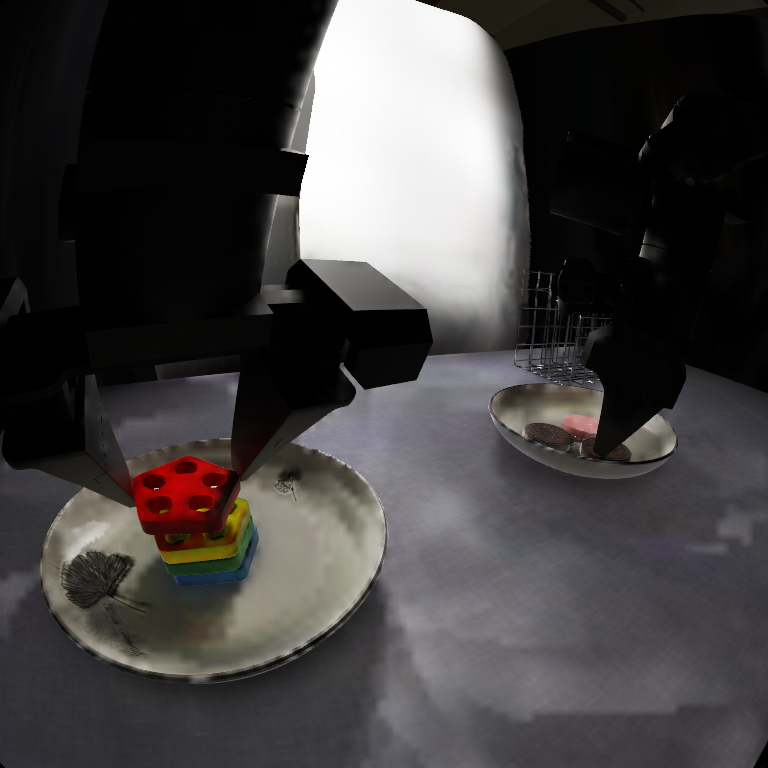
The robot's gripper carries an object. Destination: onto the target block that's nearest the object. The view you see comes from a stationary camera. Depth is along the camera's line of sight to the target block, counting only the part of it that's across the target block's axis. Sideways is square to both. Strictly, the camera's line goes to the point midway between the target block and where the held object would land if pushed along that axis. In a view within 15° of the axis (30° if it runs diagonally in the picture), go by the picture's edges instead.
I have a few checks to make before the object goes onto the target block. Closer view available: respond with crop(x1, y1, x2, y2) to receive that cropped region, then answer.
crop(80, 440, 320, 680)
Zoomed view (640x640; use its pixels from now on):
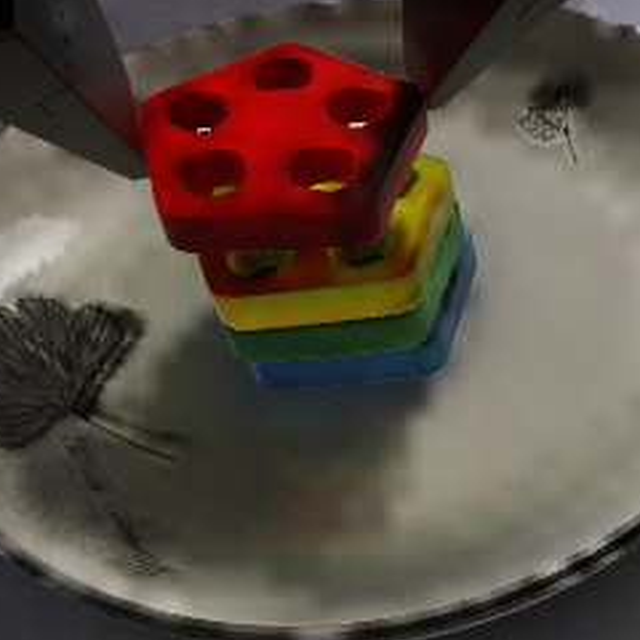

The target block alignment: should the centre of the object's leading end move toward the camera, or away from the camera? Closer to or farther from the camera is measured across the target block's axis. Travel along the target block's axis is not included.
away

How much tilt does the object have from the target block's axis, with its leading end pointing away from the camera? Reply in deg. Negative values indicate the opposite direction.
4
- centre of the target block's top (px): (311, 204)
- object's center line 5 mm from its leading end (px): (277, 139)
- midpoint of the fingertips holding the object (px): (276, 131)
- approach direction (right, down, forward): [-0.03, 0.95, 0.31]
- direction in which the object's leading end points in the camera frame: [-0.09, 0.94, 0.34]
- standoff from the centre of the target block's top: 12 mm
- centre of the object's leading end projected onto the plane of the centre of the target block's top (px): (297, 215)
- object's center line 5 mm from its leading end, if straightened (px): (276, 138)
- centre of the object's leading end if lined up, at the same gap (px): (296, 151)
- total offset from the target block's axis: 4 mm
